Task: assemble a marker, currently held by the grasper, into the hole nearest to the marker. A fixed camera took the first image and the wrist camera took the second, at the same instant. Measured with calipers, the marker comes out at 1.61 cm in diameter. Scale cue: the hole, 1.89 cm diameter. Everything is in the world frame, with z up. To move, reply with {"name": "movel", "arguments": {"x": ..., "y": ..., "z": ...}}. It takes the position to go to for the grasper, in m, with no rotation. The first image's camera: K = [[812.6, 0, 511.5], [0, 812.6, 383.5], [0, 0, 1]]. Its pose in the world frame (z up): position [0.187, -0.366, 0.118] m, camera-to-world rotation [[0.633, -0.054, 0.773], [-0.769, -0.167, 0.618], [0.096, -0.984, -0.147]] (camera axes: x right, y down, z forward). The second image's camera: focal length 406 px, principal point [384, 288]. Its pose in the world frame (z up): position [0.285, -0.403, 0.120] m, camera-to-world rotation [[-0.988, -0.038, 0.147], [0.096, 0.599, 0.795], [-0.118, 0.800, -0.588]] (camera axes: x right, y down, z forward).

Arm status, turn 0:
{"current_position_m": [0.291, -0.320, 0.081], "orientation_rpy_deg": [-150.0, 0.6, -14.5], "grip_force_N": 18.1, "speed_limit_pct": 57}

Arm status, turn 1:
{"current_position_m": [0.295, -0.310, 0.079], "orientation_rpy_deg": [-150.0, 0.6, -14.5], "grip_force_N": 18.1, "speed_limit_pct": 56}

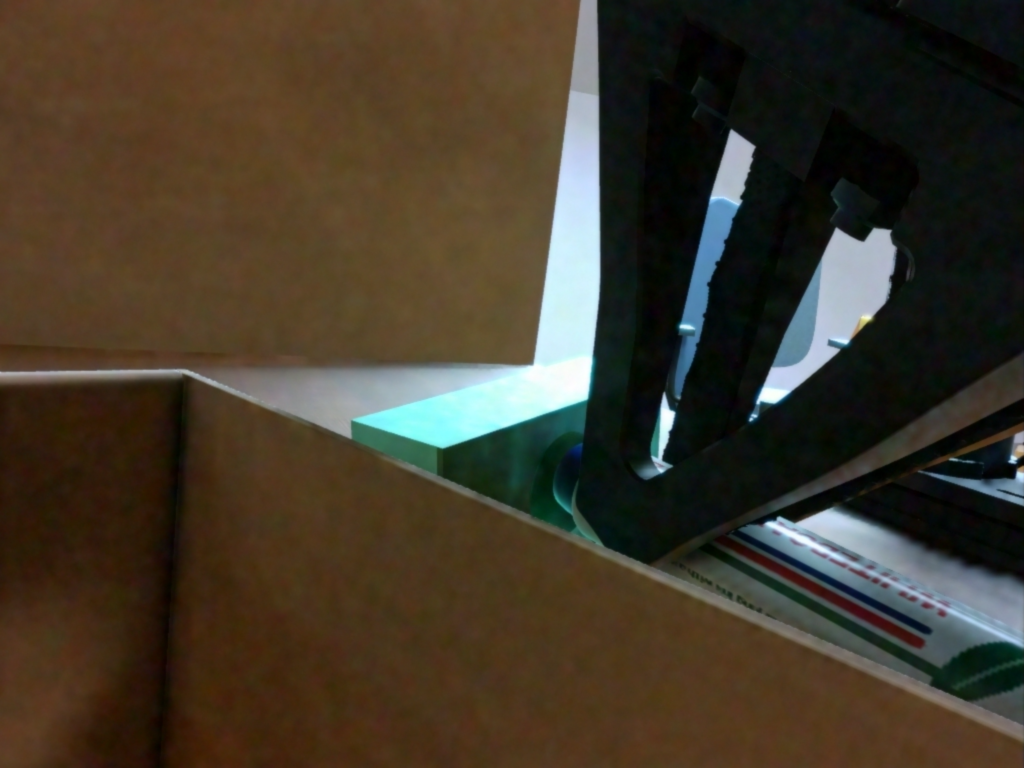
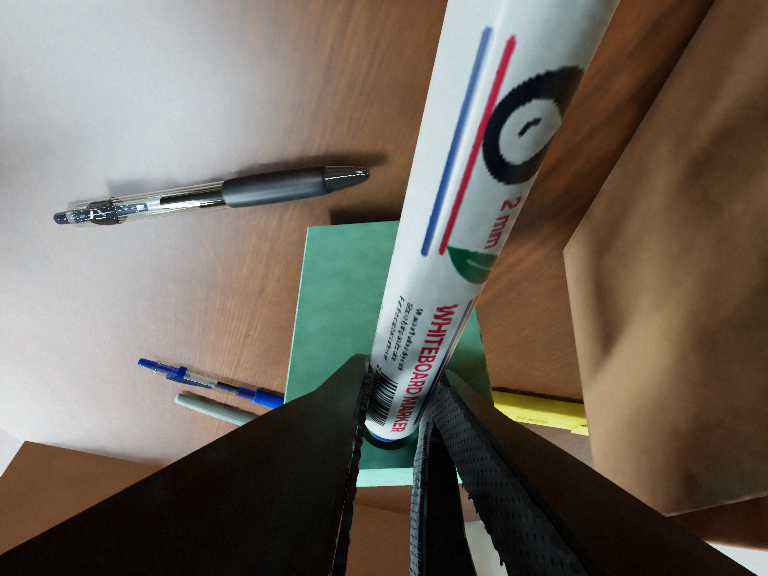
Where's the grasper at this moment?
[0.295, -0.310, 0.079]
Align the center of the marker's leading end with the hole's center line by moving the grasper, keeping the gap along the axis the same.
{"name": "movel", "arguments": {"x": 0.294, "y": -0.310, "z": 0.077}}
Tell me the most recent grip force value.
18.1 N
